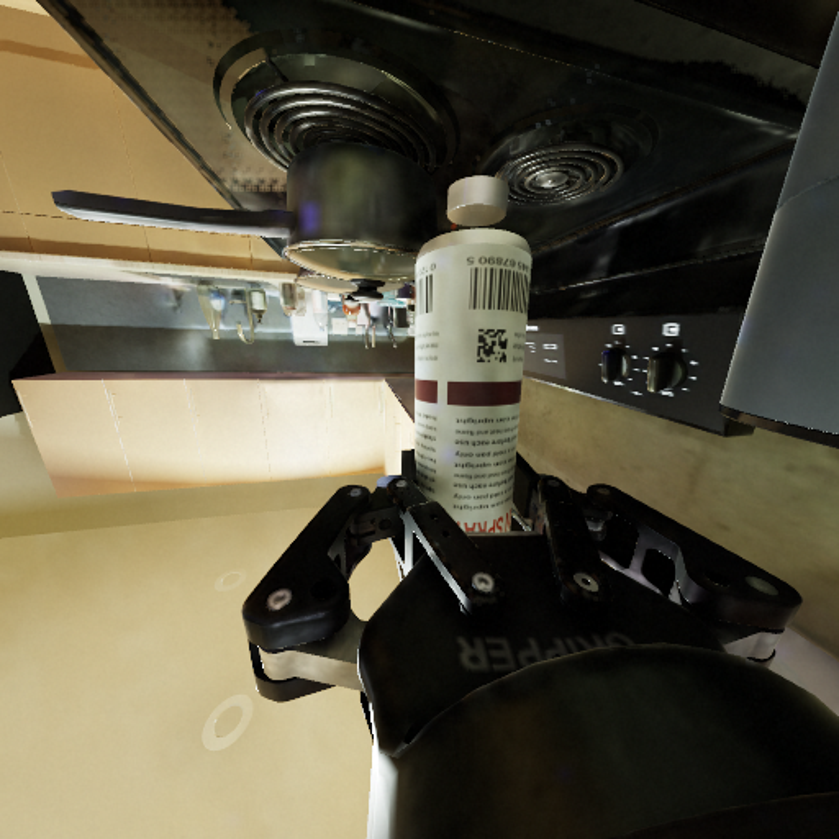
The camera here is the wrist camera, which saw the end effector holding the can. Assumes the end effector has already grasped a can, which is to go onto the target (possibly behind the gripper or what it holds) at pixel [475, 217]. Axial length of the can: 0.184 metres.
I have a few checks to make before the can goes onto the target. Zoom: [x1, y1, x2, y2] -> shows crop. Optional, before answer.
[350, 160, 680, 490]
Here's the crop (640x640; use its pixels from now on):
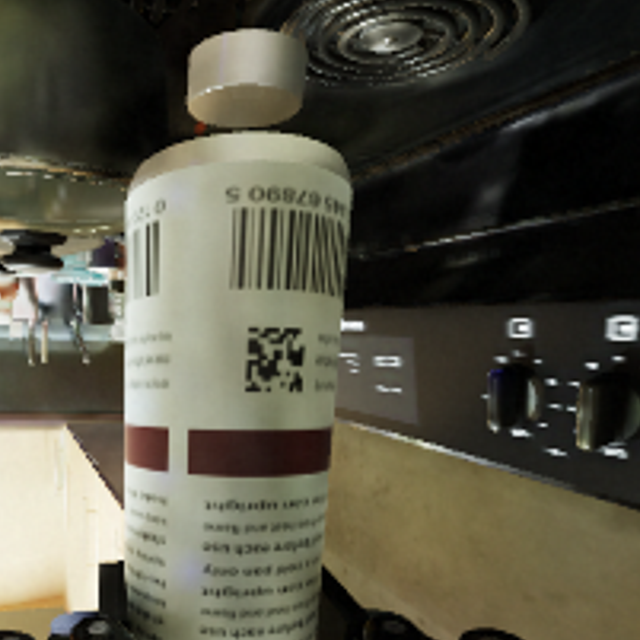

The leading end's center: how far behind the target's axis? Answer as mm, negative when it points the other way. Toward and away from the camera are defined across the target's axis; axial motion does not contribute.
2.6

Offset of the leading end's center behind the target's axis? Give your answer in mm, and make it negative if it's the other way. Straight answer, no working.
2.6

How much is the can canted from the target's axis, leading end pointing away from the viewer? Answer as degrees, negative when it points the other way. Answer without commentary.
6

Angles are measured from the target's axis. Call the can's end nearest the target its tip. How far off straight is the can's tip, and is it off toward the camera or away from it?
6°, away from the camera

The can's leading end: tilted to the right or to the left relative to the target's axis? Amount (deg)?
left, 2 degrees

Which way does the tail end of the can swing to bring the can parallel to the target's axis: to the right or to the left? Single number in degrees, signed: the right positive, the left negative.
-2

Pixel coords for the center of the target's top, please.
(243, 109)

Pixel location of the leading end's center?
(236, 178)

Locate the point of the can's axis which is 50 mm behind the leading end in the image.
(227, 389)

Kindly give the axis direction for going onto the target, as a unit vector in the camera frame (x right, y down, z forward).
[0.04, -0.95, -0.30]

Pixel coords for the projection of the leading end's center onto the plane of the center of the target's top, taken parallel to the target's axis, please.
(241, 114)

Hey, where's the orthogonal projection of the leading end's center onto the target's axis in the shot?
(238, 175)

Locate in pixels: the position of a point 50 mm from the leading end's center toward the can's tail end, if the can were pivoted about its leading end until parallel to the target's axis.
(219, 388)
